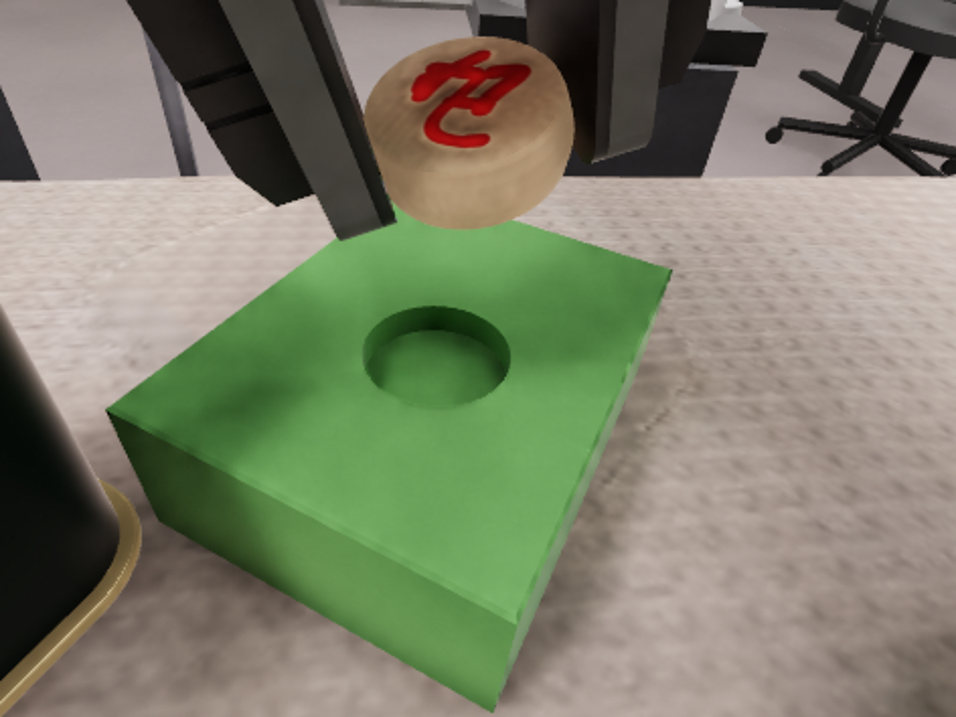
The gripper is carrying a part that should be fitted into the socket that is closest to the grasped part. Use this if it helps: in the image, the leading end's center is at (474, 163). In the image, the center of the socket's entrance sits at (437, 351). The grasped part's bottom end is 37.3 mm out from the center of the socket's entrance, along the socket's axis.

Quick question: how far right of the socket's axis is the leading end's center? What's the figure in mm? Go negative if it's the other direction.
3.6

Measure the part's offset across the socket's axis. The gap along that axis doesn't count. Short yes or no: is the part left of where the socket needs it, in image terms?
No

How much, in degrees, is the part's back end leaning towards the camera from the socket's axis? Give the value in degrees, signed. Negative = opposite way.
18

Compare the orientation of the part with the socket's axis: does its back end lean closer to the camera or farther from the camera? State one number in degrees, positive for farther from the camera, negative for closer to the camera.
-18

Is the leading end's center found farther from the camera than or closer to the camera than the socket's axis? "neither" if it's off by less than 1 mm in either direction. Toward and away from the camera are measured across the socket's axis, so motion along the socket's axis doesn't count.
Closer

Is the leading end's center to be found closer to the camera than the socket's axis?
Yes

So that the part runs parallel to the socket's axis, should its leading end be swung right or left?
Left

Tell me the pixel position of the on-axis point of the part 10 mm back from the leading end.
(462, 95)

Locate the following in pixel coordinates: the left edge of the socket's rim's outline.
(362, 347)

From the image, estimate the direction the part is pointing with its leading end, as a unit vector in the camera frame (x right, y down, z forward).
[0.13, 0.51, 0.85]

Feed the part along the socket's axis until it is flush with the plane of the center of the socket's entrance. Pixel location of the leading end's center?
(457, 374)

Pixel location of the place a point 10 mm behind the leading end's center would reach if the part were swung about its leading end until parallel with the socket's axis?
(480, 81)

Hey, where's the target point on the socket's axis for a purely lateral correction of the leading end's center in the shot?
(447, 144)
